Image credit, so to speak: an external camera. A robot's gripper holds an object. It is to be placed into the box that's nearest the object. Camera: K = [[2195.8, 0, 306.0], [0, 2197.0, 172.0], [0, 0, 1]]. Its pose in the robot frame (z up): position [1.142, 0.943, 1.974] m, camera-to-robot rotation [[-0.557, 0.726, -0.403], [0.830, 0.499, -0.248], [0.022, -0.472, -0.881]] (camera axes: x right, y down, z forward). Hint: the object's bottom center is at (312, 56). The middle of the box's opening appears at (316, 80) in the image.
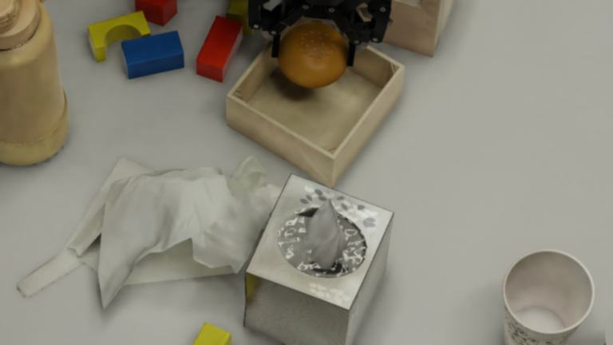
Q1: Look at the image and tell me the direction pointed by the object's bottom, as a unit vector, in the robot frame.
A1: [-0.02, -0.07, -1.00]
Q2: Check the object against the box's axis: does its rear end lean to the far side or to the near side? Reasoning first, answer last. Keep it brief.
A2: If it were straight, the object would be seen about 31° from end-on
It's seen about 28° from end-on
Its rear end leans 31 - 28 = 3° to the near side, so its bottom points to the far side
Final answer: Near side
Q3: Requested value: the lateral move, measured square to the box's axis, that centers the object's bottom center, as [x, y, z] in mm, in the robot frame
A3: [18.0, 17.0, 0.0]
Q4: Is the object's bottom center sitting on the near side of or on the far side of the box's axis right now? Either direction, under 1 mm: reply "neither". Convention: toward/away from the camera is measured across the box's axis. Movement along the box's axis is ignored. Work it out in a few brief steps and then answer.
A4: Bottom at (312, 56), box at (316, 80)
Gap along the axis ≈ 7.5 mm
Pushed straight in, it lands at (312, 60)
Its miss has a component of 20.6 px to the far side
Scale that way ≈ 0.85 px/mm
Offset = 20.6 / 0.85 = 24.2 mm
Final answer: Far side
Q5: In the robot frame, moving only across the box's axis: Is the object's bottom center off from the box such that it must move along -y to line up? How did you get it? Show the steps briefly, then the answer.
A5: Move right ≈ 5.1 mm, along [-0.52, 0.85, 0.00]
Move to the far side ≈ -24.2 mm, along [-0.85, -0.52, 0.00]
y: 5.1 × 0.85 + -24.2 × -0.52 = 16.9 mm
Final answer: No
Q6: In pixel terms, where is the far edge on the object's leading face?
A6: (314, 24)
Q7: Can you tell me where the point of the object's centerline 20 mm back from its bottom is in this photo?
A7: (314, 46)
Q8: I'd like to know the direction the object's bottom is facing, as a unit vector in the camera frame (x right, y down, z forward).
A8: [-0.06, 0.42, 0.90]
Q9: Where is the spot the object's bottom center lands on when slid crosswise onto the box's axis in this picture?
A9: (316, 77)
